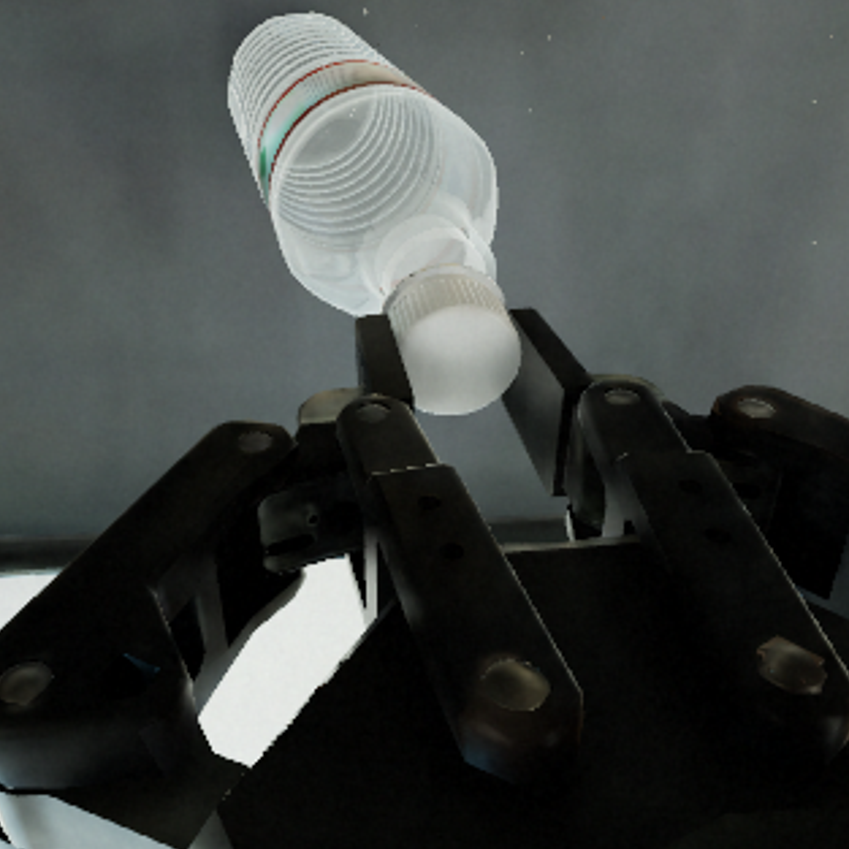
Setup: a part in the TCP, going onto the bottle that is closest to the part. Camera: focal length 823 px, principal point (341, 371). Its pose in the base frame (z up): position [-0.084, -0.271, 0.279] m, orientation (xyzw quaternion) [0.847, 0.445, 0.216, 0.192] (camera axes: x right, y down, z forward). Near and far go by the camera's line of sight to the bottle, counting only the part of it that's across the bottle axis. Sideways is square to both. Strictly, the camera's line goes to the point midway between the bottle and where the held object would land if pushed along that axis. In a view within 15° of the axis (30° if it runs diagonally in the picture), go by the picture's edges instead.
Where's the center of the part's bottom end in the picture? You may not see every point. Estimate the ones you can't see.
(441, 321)
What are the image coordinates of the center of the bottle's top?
(438, 285)
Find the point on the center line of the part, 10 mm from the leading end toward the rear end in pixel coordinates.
(451, 347)
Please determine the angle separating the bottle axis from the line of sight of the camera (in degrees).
31
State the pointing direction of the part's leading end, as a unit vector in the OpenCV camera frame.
[-0.09, -0.56, 0.83]
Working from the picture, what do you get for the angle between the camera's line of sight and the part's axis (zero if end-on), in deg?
33
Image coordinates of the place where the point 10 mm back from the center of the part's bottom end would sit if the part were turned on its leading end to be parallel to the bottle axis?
(456, 345)
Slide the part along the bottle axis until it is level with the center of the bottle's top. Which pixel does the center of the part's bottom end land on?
(425, 297)
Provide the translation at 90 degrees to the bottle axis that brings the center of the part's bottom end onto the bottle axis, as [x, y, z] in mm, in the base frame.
[-1.0, 3.7, 0.0]
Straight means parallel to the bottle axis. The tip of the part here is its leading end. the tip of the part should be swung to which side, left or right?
left
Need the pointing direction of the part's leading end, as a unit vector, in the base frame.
[0.02, 0.11, -0.99]
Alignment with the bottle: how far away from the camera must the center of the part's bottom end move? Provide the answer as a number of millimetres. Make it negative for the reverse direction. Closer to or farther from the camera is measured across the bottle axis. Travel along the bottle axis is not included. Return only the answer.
-1
